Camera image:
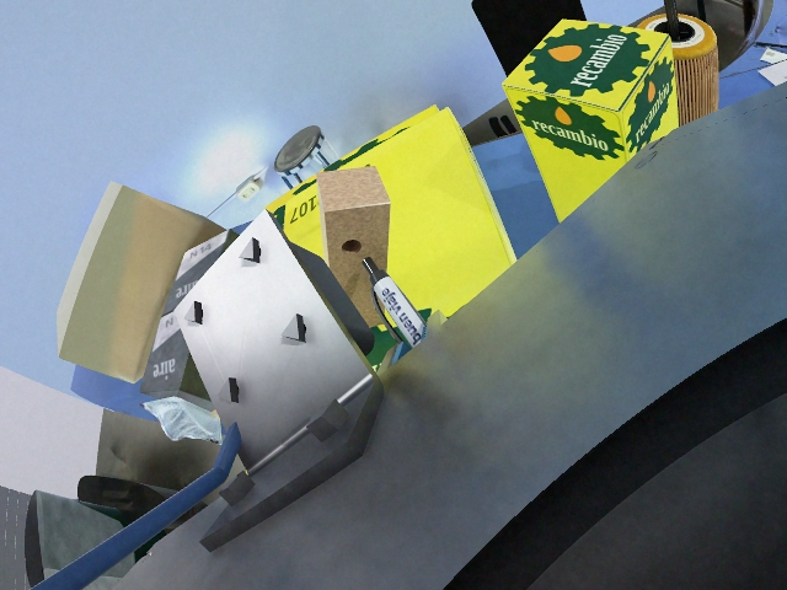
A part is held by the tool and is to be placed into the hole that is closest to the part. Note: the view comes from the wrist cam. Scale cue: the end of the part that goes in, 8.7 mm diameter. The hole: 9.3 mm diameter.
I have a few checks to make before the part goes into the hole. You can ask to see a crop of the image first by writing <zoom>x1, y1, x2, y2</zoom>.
<zoom>290, 190, 420, 320</zoom>
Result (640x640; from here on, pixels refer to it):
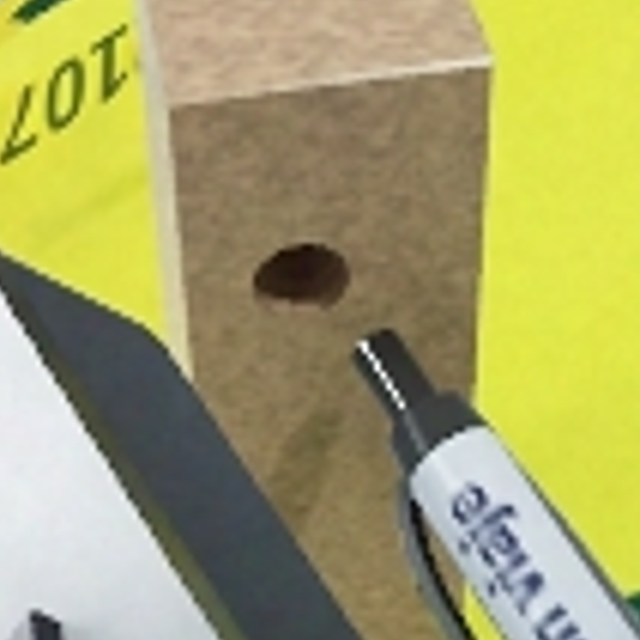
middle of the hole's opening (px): [300, 282]
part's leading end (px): [375, 349]
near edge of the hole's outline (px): [290, 246]
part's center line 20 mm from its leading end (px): [484, 505]
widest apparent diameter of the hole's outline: 102 px
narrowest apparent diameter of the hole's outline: 73 px
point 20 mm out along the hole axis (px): [343, 439]
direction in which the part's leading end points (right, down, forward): [-0.52, -0.73, 0.46]
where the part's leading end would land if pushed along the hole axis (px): [363, 308]
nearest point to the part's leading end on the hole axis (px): [311, 323]
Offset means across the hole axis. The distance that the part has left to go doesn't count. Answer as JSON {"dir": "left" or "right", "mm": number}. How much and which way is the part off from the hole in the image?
{"dir": "right", "mm": 4.9}
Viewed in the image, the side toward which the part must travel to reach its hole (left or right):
Left
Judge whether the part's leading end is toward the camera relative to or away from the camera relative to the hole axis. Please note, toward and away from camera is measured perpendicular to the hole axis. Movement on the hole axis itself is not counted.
away
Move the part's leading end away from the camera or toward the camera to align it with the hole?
toward
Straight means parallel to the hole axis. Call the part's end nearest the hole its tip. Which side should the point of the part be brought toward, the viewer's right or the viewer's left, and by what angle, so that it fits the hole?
The viewer's right, 15°
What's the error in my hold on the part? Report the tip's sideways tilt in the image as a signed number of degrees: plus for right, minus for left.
-15°
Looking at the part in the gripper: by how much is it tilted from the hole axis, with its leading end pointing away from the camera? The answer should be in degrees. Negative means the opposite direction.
-9
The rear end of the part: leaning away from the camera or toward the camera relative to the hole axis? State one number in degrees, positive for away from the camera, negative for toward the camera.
9
